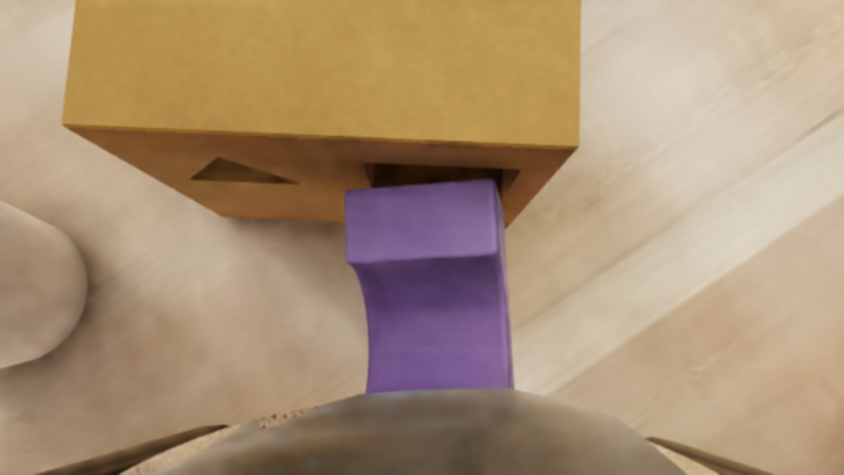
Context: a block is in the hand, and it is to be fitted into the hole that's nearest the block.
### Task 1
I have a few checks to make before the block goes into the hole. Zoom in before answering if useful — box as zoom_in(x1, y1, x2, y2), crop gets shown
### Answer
zoom_in(280, 130, 610, 460)
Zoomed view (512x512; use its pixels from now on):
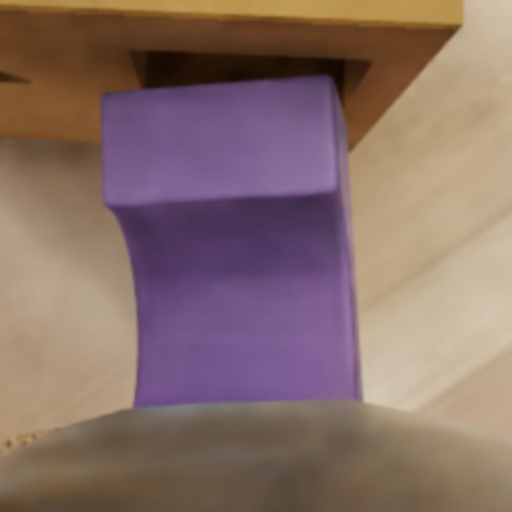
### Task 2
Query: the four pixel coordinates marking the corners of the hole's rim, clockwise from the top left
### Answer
(127, 49), (374, 60), (343, 108), (144, 99)
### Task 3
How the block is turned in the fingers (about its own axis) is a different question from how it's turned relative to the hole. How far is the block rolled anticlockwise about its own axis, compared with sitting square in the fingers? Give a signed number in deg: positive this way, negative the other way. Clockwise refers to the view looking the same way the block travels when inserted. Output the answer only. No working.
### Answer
9
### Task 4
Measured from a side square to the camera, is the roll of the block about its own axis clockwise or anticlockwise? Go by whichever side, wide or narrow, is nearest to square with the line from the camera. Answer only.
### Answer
anticlockwise
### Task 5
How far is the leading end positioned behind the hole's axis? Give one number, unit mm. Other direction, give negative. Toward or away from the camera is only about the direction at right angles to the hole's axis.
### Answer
-2.5
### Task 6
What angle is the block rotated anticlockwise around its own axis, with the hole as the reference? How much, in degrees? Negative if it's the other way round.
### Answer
10
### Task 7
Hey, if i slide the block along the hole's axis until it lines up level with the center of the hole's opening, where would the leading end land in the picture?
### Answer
(234, 78)
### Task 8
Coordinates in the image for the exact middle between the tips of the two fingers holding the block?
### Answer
(236, 477)
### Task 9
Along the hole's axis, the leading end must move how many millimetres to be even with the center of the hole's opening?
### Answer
5.0 mm
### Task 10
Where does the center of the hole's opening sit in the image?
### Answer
(247, 81)
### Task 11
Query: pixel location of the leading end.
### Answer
(232, 106)
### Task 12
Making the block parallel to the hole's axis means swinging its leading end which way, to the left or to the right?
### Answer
right
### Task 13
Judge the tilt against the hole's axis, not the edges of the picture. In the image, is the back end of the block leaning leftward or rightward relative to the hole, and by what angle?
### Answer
Rightward, 5°
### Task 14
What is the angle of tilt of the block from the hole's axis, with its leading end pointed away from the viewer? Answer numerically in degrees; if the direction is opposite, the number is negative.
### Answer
1
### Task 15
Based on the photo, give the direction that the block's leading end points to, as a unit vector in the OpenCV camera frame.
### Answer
[-0.04, -0.99, 0.16]
